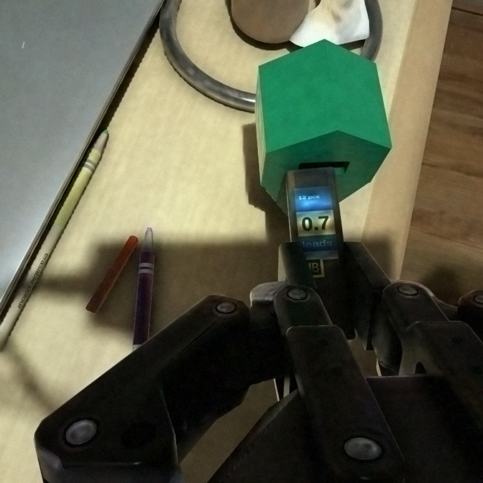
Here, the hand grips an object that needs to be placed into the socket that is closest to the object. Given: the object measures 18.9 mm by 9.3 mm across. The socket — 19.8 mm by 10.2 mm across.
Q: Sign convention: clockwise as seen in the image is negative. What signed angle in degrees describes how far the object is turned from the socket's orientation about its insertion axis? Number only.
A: 7

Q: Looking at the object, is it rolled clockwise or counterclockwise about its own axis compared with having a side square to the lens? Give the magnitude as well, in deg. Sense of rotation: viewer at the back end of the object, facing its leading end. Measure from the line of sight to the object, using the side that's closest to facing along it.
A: clockwise, 6°

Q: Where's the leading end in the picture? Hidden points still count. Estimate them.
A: (309, 172)

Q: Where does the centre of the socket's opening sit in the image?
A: (322, 168)

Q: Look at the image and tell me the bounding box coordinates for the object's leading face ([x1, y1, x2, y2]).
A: [285, 165, 335, 179]

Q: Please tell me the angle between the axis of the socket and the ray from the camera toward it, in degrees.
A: 62°

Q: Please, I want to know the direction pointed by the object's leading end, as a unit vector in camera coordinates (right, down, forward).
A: [-0.04, -0.94, 0.34]

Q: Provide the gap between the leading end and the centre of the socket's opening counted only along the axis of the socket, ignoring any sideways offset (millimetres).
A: 1 mm

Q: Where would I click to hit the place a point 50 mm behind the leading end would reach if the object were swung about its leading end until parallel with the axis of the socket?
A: (324, 297)
